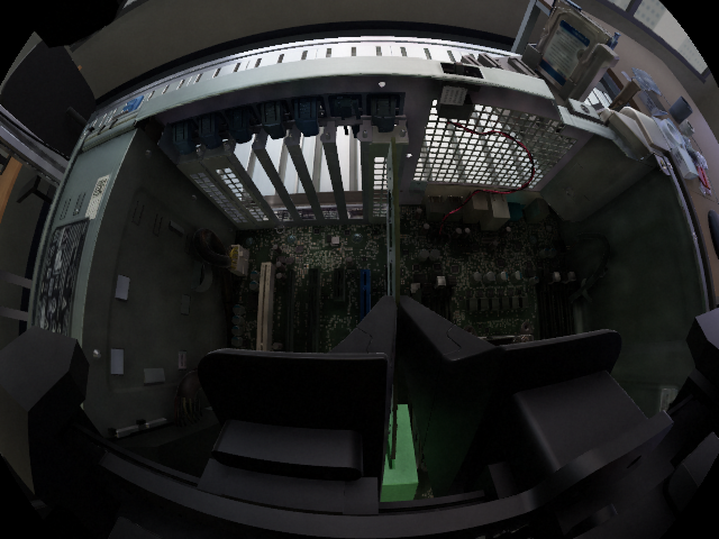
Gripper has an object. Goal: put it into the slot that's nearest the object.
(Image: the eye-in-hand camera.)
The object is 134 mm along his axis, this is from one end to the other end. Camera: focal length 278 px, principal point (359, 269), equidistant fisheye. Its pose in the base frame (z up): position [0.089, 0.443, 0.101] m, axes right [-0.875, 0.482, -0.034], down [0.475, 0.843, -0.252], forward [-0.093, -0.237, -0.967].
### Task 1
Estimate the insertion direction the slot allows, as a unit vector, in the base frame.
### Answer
[0.39, 0.72, -0.57]

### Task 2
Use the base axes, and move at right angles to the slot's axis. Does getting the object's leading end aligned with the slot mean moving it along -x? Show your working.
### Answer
Move right ≈ -0.2 mm, along [-0.84, 0.54, 0.10]
Move farther from the camera ≈ 4.0 mm, along [-0.38, -0.44, -0.81]
x: -0.2 × -0.84 + 4.0 × -0.38 = -1.4 mm
Answer: yes

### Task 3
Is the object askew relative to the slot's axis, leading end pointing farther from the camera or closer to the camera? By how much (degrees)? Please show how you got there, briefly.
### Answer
If it were straight, the object would be seen about 35° from end-on
It's seen about 50° from end-on
Its rear end leans 50 - 35 = 15° farther from the camera, so its leading end points closer to the camera
Answer: 15° closer

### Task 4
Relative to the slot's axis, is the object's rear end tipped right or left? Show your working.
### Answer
Leading end at (390, 439)
50 mm back along its center line: (393, 348)
If it were straight, that would be at (396, 365)
The difference has a component of 4.4 px left
At about 2.46 px/mm, that's 4.4 / 2.46 = 1.8 mm
Its rear end leans asin(1.8 / 50) = 2° that way, so its leading end points right
Answer: left

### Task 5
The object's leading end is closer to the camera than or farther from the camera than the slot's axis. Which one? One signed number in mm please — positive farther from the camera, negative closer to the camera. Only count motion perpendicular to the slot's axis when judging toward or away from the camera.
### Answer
-4.0

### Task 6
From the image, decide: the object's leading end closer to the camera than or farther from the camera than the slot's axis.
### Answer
closer

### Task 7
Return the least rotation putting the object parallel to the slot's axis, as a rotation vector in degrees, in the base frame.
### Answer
[-14, 7, 0]

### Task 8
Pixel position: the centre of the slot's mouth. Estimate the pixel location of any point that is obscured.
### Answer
(390, 444)

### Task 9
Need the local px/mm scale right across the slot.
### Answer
1.9

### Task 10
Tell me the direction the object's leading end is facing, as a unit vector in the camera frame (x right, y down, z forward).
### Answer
[0.02, 1.00, 0.08]

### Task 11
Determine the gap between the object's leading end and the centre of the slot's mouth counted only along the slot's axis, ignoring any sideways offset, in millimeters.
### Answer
10.6

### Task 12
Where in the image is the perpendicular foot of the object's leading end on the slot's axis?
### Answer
(391, 433)

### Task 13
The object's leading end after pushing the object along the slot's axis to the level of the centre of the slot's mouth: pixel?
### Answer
(389, 450)
